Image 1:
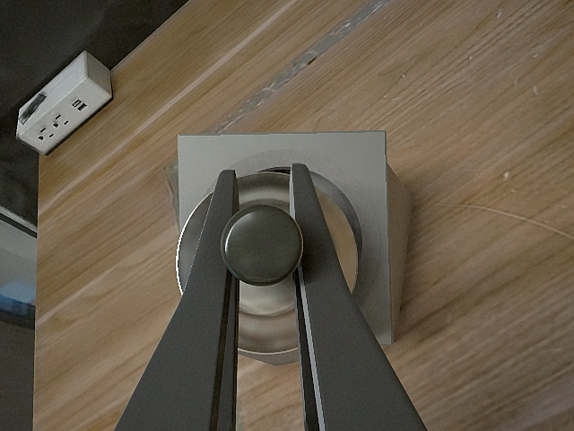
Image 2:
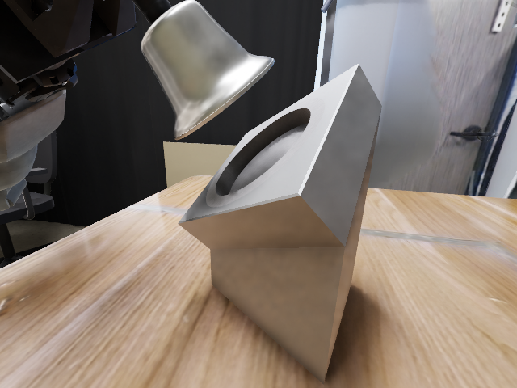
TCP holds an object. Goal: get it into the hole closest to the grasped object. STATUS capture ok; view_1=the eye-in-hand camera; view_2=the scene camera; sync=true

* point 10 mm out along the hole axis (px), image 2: [249, 138]
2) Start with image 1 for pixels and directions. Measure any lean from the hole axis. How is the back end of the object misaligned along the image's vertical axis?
Tilted up
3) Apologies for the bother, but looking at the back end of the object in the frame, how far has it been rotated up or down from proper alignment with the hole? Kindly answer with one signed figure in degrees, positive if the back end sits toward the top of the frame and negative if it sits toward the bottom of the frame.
+6°
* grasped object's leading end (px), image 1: [267, 261]
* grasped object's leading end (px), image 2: [223, 101]
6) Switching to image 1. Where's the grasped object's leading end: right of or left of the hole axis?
left
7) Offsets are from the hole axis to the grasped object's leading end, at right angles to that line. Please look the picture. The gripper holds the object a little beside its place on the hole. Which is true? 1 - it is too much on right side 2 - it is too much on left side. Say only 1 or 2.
2
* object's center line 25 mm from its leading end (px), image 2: [196, 64]
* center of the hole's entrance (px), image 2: [259, 150]
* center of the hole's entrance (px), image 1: [285, 243]
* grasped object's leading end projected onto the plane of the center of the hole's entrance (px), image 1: [266, 255]
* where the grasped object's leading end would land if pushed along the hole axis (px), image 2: [259, 143]
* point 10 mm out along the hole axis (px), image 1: [287, 244]
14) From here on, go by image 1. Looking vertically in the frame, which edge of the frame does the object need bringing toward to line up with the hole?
The top edge
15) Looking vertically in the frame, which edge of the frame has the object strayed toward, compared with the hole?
The bottom edge
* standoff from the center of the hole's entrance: 36.4 mm
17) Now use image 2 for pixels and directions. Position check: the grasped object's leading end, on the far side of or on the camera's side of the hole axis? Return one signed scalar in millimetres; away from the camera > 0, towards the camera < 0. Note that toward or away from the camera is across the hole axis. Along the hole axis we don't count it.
+11.1
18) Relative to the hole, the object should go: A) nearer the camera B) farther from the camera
A
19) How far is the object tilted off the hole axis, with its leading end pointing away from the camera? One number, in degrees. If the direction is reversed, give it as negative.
+3
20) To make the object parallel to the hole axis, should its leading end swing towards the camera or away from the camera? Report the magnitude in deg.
3° towards
